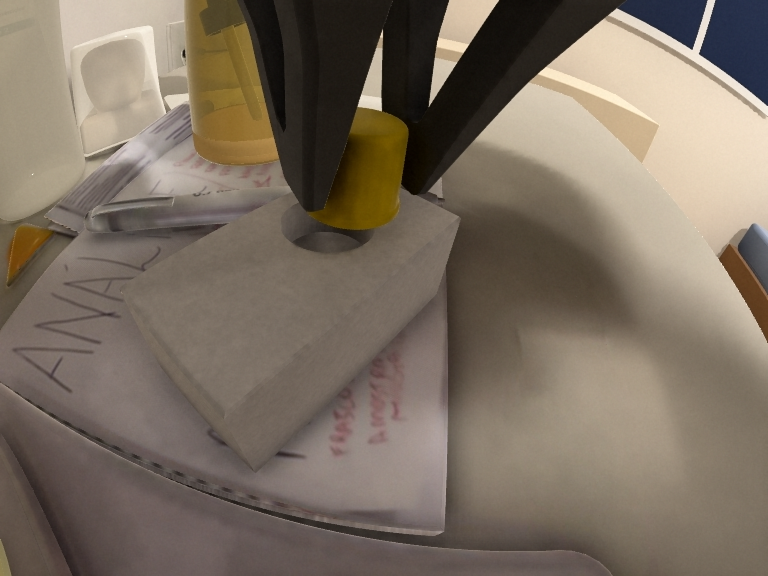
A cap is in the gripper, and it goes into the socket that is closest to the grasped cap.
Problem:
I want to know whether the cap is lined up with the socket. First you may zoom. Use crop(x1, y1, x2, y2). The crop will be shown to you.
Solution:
crop(220, 50, 490, 320)
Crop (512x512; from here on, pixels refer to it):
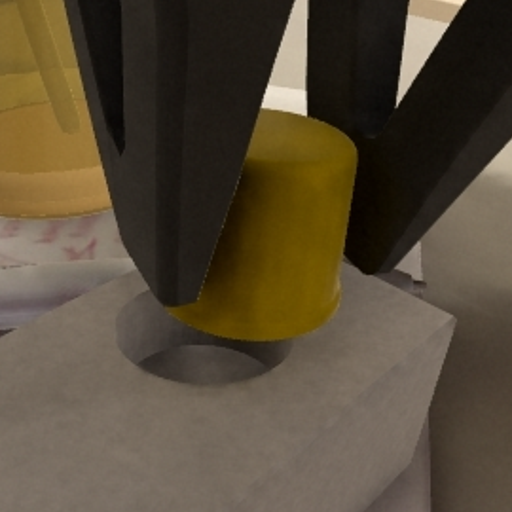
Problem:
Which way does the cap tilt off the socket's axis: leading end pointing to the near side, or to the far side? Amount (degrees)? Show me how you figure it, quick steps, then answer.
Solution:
Leading end at (247, 286)
10 mm back along its center line: (256, 209)
If it were straight, that would be at (255, 209)
The difference has a component of 0.1 px to the near side
At about 3.84 px/mm, that's 0.1 / 3.84 = 0.0 mm
Its back end leans asin(0.0 / 10) = 0° that way
So: 0°
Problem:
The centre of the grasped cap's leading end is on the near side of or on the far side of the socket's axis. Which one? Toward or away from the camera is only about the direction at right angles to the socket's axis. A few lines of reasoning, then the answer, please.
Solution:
Leading end at (247, 286), socket at (204, 326)
Gap along the axis ≈ 8.3 mm
Pushed straight in, it lands at (241, 343)
Its miss has a component of 14.2 px to the near side
Scale that way ≈ 4.64 px/mm
Offset = 14.2 / 4.64 = 3.1 mm
So: near side
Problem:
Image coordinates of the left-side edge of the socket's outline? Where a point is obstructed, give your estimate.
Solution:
(114, 321)
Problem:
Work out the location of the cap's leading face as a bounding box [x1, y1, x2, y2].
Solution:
[153, 242, 339, 341]
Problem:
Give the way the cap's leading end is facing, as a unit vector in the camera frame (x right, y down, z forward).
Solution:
[-0.15, 0.70, 0.70]
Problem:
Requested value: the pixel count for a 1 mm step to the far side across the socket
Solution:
4.5
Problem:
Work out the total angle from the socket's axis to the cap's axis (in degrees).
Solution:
1°
